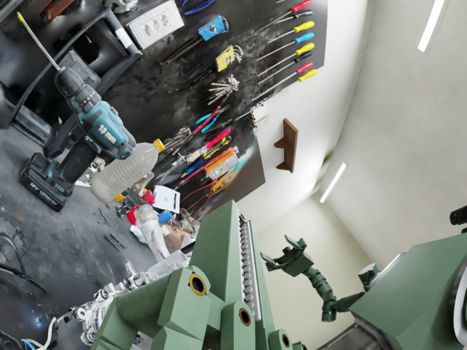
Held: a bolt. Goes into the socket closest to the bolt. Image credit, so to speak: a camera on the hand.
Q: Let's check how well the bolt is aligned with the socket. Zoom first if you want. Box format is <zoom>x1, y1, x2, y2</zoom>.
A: <zoom>130, 210, 230, 310</zoom>
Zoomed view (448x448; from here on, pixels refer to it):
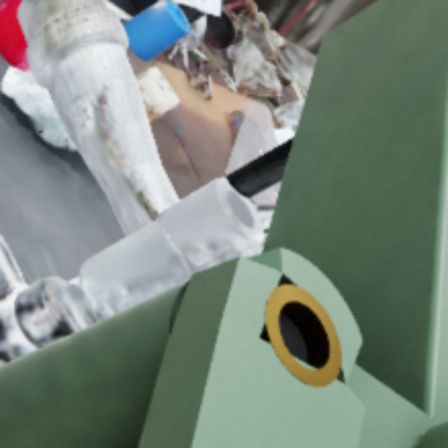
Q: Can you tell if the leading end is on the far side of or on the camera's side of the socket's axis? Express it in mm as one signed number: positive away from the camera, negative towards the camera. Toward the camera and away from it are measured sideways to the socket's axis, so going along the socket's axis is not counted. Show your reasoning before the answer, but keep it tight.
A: Leading end at (237, 187), socket at (241, 208)
Gap along the axis ≈ 1.1 mm
Pushed straight in, it lands at (231, 190)
Its miss has a component of 1.2 px away from the camera
Scale that way ≈ 2.22 px/mm
Offset = 1.2 / 2.22 = 0.5 mm
Final answer: +0.5
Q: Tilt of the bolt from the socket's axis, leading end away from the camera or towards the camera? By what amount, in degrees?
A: away, 15°
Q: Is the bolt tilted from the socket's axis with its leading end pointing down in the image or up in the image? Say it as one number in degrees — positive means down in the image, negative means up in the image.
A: -3
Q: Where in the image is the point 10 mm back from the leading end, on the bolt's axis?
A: (285, 160)
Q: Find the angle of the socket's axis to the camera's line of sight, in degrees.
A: 70°
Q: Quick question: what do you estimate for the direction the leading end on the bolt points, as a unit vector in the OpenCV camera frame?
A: [-0.81, 0.54, 0.21]
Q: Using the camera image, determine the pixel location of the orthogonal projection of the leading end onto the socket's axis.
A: (247, 205)
